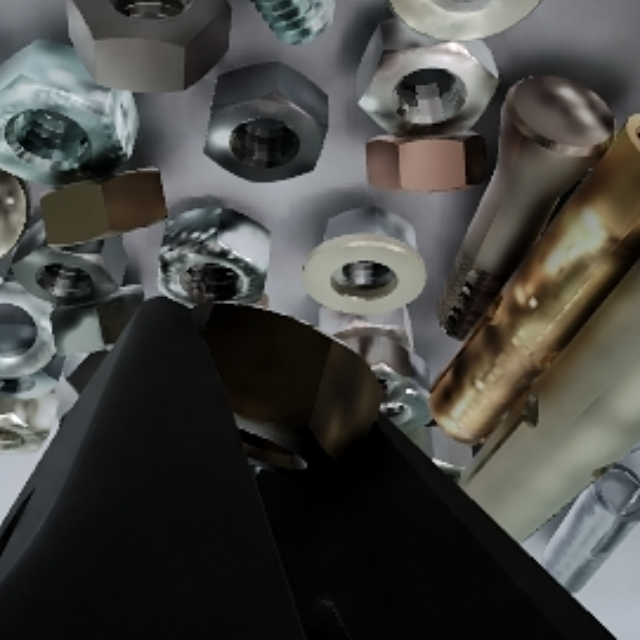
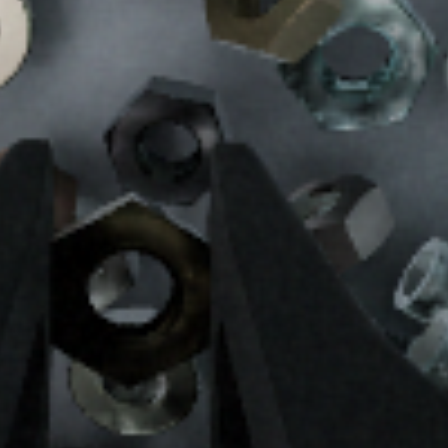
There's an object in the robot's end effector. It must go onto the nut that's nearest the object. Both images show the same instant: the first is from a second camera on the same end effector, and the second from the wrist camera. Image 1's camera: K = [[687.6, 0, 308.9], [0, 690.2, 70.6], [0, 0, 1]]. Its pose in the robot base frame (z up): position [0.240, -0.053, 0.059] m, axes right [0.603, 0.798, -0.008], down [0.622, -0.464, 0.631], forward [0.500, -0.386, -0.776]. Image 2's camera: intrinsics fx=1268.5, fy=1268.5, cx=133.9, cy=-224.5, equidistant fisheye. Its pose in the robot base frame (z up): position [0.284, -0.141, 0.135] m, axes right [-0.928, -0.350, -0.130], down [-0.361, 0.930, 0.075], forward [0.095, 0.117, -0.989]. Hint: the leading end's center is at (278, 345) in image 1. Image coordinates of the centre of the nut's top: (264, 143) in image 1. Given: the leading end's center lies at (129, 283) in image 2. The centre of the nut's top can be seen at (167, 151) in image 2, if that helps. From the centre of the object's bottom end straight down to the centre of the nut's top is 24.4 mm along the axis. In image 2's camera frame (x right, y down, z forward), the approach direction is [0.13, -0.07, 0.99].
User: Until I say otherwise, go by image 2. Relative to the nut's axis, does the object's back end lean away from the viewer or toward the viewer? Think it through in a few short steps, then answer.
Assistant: Leading end at (129, 283)
10 mm back along its center line: (131, 302)
If it were straight, that would be at (113, 335)
The difference has a component of 33.6 px toward the viewer
At about 10.16 px/mm, that's 33.6 / 10.16 = 3.3 mm
Its back end leans asin(3.3 / 10) = 19° that way, so its leading end points away from the viewer
=> toward
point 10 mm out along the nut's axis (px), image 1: (258, 217)
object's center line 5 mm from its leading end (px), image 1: (257, 412)
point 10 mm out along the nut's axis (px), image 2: (157, 187)
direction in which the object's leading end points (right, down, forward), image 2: [-0.02, 0.23, 0.97]
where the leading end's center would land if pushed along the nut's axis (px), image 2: (159, 182)
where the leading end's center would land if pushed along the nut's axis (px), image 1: (288, 126)
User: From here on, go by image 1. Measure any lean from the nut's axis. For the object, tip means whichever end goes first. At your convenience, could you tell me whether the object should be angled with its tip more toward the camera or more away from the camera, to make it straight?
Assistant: Away
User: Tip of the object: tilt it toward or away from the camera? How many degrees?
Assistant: Away, 12°
